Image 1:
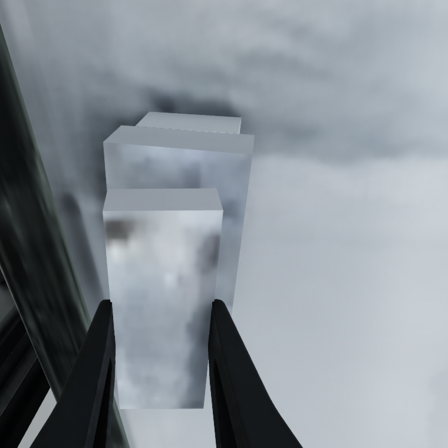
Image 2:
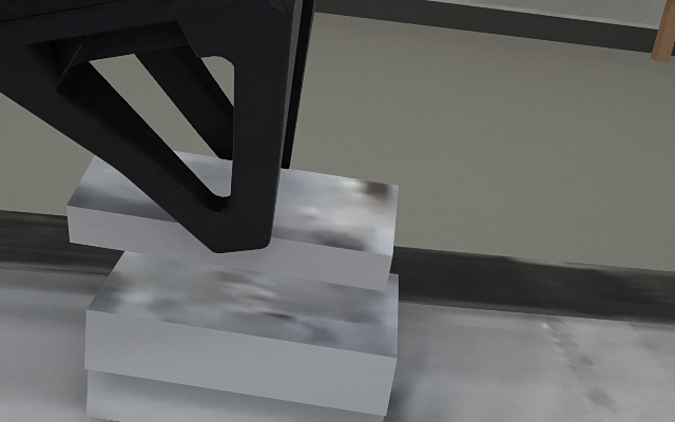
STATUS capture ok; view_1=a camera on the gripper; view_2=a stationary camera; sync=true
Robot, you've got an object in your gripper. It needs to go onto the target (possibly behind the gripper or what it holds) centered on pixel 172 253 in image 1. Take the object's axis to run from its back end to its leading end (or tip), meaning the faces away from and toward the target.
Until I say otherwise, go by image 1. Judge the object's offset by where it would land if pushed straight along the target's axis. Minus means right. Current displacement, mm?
-1.8 mm

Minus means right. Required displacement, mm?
1.8 mm

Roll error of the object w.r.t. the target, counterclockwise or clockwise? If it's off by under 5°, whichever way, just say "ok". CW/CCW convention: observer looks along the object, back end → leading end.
ok

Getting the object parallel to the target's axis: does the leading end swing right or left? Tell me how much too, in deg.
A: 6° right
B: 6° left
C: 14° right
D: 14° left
C

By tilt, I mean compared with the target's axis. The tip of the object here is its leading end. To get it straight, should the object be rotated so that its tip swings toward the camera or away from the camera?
Toward the camera

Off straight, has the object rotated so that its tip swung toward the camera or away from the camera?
Away from the camera

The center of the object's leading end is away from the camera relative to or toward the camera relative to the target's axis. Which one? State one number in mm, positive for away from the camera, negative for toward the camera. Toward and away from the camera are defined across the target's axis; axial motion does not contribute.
5.9

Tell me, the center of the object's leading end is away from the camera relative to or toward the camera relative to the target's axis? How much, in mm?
away, 5.9 mm

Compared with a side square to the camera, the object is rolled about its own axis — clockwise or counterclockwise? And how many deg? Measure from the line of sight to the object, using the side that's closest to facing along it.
clockwise, 1°
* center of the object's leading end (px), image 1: [161, 299]
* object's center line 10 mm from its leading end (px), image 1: [161, 323]
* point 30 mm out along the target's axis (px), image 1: [149, 314]
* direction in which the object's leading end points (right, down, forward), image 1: [0.00, -0.51, 0.86]
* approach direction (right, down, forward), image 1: [0.25, -0.49, 0.83]
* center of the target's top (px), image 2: [255, 290]
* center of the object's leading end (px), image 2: [238, 230]
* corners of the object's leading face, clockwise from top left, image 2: [105, 175], [392, 219], [385, 291], [69, 242]
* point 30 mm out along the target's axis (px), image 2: [267, 187]
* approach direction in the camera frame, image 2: [-0.14, 0.91, 0.39]
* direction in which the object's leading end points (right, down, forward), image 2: [-0.11, 0.78, 0.61]
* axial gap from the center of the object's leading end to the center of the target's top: 16.9 mm
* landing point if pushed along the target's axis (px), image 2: [232, 287]
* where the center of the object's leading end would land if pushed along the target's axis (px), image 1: [172, 267]
